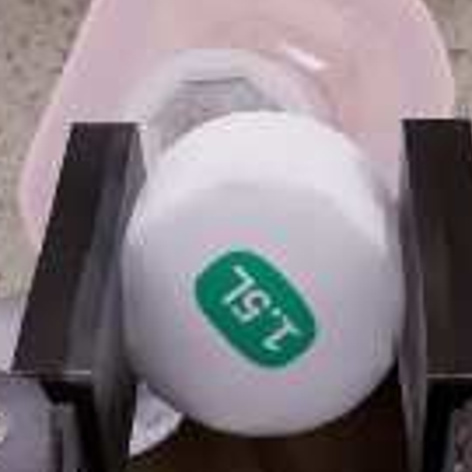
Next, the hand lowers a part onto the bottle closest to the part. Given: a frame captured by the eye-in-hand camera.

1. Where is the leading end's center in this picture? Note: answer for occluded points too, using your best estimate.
(266,238)

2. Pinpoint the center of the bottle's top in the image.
(219,151)

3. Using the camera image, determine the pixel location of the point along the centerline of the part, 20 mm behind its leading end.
(258,307)

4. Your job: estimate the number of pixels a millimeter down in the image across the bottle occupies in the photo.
6.9

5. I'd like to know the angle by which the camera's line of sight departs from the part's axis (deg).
20°

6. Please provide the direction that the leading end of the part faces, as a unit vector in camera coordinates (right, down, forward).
[0.07, -0.32, 0.94]

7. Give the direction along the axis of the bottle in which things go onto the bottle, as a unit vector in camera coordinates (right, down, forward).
[0.05, -0.09, 0.99]

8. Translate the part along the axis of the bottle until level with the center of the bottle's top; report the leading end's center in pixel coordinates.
(268,216)

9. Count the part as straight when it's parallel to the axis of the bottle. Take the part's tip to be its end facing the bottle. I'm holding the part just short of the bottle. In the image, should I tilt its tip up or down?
Down

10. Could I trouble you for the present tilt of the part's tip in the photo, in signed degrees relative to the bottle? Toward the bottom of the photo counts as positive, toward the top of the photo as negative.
-13°

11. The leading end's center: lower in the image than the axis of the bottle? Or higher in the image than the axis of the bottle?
Lower
